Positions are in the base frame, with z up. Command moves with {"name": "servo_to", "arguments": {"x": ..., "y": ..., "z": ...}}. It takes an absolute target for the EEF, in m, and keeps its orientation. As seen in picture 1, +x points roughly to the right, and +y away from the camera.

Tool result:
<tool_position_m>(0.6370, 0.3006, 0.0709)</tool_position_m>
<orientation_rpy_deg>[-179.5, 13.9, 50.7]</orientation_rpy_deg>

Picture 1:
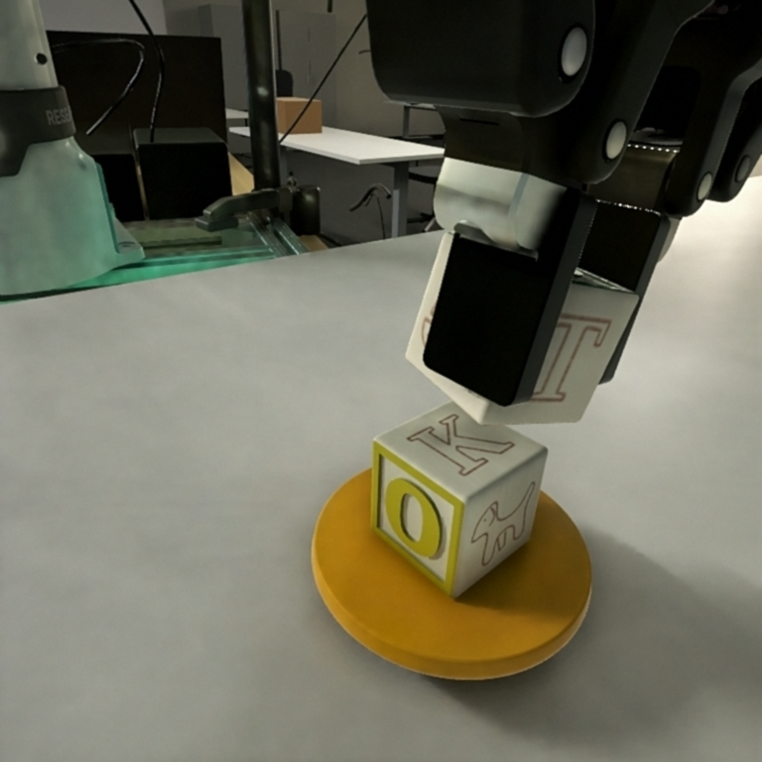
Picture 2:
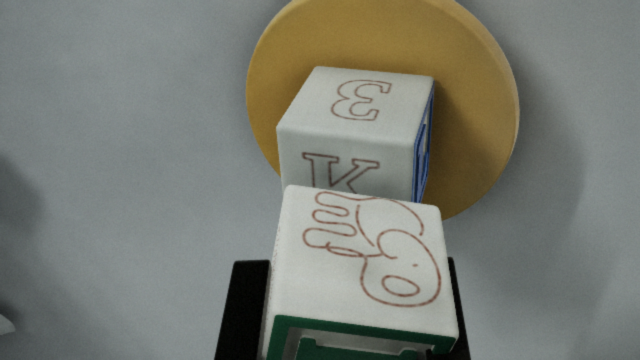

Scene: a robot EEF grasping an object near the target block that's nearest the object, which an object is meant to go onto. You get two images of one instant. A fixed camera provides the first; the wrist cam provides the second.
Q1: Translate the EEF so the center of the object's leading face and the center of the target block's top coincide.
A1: {"name": "servo_to", "arguments": {"x": 0.6318, "y": 0.2990, "z": 0.0572}}
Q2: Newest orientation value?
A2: [-179.5, 13.9, 50.7]
